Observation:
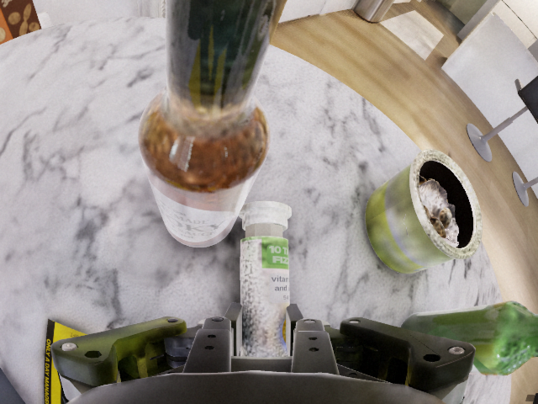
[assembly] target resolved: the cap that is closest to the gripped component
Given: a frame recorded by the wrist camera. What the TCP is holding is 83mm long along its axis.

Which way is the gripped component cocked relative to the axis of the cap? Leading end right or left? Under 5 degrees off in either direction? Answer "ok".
ok
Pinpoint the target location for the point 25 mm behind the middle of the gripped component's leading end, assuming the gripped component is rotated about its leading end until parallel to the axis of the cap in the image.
(264, 268)
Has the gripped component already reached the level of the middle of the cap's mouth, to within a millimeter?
Yes
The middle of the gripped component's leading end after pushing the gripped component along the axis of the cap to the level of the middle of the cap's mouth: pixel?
(264, 227)
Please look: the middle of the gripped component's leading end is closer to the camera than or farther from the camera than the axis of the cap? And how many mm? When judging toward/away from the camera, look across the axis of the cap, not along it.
Hard to tell from this view: probably between 7.0 mm closer and 4.0 mm farther. A closer look or another angle would help.
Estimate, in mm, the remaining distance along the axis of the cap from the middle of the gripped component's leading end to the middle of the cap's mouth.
0.2 mm
